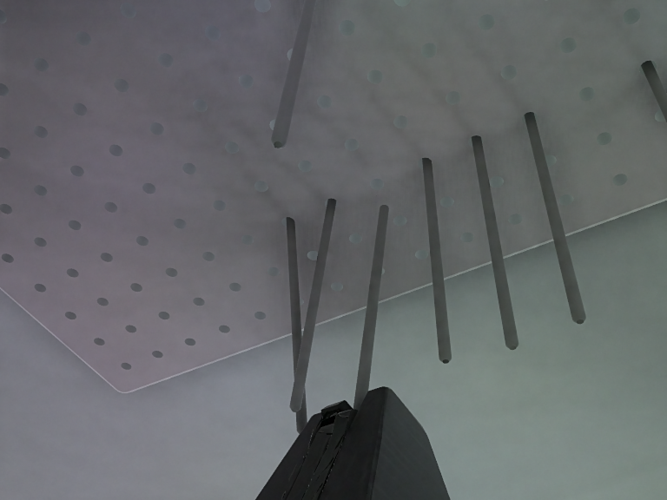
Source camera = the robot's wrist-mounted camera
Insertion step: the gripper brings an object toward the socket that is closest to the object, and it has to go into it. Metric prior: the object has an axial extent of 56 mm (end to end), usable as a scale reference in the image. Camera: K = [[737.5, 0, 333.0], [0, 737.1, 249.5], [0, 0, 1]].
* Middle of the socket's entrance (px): (376,184)
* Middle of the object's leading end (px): (384,206)
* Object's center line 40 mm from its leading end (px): (364,369)
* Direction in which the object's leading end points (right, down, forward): [0.12, -0.60, 0.79]
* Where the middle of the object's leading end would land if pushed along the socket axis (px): (385,184)
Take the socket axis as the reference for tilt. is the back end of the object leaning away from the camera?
no
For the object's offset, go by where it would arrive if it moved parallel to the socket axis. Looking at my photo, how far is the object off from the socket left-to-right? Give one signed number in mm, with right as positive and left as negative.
+2 mm
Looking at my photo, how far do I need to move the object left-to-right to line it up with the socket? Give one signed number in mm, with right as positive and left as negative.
-2 mm
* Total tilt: 5°
